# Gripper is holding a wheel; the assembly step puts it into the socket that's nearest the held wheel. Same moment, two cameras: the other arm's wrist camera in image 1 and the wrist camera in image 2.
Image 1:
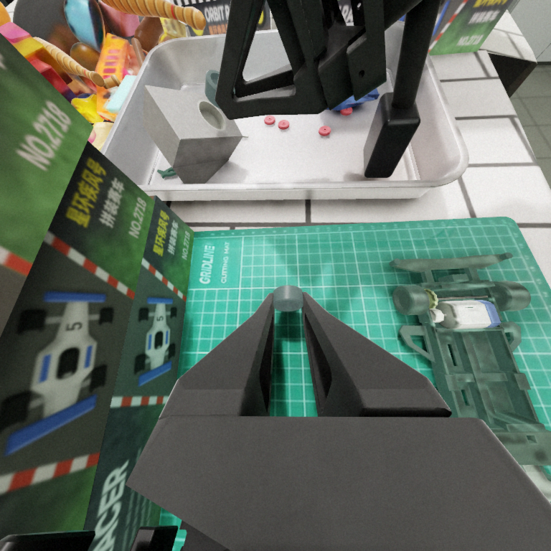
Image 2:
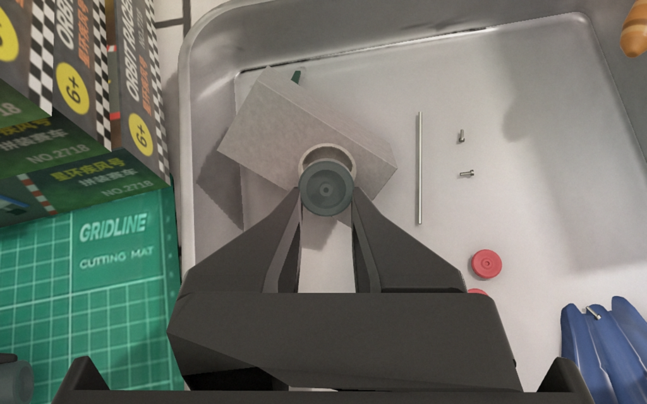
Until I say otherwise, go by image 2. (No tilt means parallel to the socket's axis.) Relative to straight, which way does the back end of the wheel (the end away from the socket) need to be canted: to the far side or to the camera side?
Far side
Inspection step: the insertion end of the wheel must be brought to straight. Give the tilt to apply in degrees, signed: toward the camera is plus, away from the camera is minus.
15°
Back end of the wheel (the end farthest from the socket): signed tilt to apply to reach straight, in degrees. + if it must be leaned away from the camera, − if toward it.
15°
